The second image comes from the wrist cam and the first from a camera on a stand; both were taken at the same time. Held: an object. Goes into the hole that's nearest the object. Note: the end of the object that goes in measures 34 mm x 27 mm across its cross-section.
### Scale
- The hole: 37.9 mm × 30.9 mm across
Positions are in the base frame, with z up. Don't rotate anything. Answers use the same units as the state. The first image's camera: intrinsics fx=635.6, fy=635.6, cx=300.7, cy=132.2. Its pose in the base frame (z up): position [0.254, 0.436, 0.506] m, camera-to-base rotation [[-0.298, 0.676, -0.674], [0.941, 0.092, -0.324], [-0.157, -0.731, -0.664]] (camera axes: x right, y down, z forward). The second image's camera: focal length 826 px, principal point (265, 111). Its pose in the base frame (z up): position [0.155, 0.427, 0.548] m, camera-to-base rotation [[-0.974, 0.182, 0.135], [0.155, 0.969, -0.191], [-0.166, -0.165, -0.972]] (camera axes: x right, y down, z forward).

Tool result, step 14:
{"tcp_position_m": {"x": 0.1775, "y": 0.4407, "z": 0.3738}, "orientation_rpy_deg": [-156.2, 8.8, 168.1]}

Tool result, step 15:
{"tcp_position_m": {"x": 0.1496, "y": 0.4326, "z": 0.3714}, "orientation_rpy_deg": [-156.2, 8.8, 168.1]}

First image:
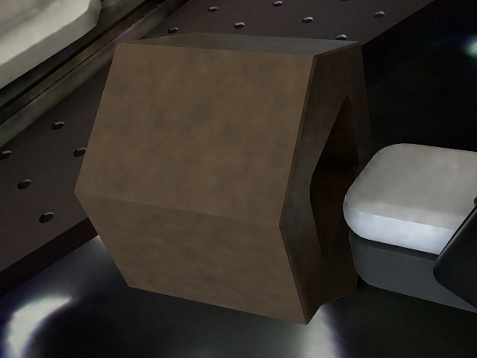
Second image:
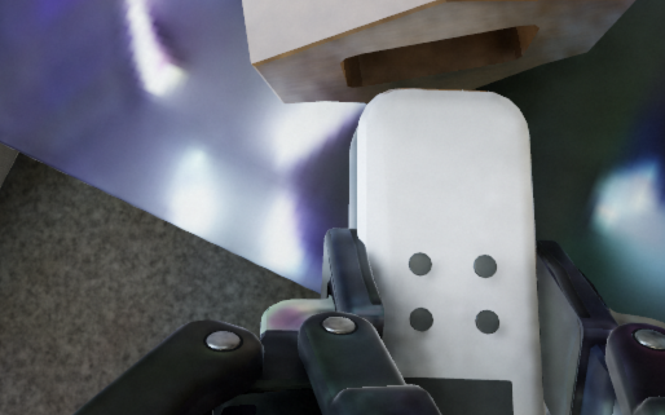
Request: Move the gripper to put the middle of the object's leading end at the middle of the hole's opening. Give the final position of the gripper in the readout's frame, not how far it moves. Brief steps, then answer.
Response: Now at {"x": 0.1496, "y": 0.4326, "z": 0.3714}
Move by {"x": -0.0016, "y": -0.0072, "z": 0.0103}
x: 0.1496 - 0.0016 = 0.1480
y: 0.4326 - 0.0072 = 0.4254
z: 0.3714 + 0.0103 = 0.3817
So: {"x": 0.1480, "y": 0.4254, "z": 0.3817}
